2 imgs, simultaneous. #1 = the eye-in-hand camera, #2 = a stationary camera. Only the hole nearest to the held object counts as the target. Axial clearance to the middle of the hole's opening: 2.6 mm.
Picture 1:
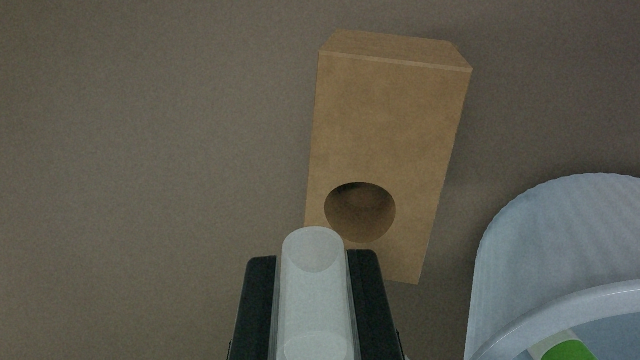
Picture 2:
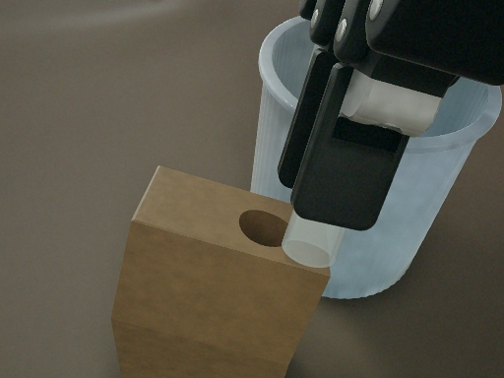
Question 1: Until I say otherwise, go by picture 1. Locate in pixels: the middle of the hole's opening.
(359, 212)
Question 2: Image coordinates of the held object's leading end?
(313, 250)
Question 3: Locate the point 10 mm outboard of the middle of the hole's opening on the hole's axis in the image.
(357, 235)
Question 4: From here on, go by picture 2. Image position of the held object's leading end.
(307, 253)
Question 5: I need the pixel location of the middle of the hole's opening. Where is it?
(266, 228)
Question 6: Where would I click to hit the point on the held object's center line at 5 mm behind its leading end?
(313, 237)
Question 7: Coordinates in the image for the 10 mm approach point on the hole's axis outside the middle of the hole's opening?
(276, 200)
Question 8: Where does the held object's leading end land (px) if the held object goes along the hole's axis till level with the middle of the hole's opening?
(304, 259)
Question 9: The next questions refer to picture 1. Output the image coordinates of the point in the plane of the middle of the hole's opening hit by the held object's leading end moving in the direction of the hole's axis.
(314, 245)
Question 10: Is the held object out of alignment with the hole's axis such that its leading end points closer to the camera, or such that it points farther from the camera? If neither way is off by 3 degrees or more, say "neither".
neither
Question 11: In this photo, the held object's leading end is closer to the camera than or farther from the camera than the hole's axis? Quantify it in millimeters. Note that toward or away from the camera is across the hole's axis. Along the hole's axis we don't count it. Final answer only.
12.4 mm farther
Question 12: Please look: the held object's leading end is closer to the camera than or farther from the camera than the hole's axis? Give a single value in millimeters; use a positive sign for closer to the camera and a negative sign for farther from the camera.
-12.4
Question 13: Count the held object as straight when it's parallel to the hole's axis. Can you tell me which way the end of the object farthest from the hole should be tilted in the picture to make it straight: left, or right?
Left
